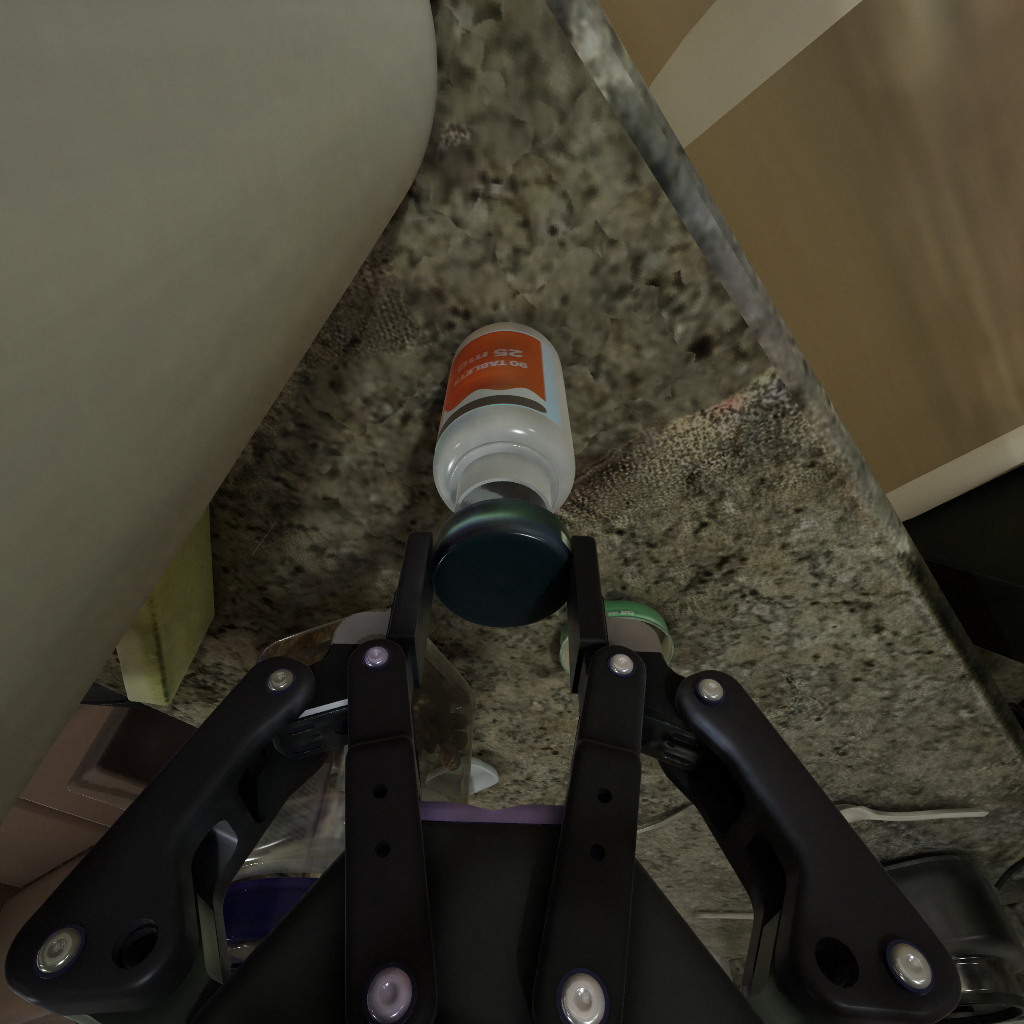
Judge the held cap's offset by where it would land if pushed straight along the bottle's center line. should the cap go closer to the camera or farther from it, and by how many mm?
farther from the camera, 3.6 mm
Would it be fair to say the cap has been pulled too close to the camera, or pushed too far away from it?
pulled
